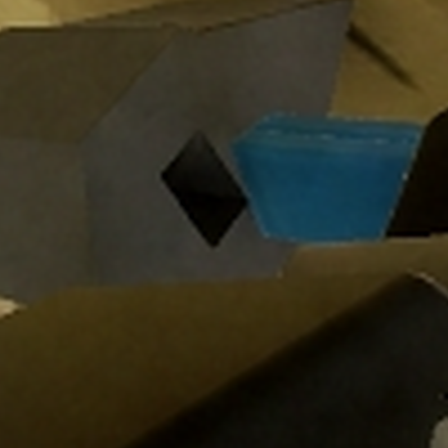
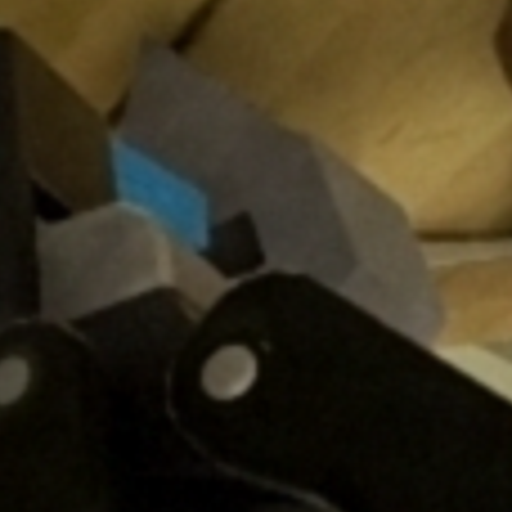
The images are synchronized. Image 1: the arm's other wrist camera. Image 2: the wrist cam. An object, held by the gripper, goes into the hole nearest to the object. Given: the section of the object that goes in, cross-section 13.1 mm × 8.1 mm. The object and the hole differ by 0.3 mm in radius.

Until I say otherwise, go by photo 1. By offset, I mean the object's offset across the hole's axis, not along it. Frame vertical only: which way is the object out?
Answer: Toward the top
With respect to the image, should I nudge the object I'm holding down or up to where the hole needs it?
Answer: down
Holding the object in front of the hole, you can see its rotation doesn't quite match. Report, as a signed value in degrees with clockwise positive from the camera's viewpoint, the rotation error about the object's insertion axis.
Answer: +14 degrees
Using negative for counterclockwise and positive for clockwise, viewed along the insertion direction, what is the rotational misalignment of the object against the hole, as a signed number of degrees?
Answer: +14°
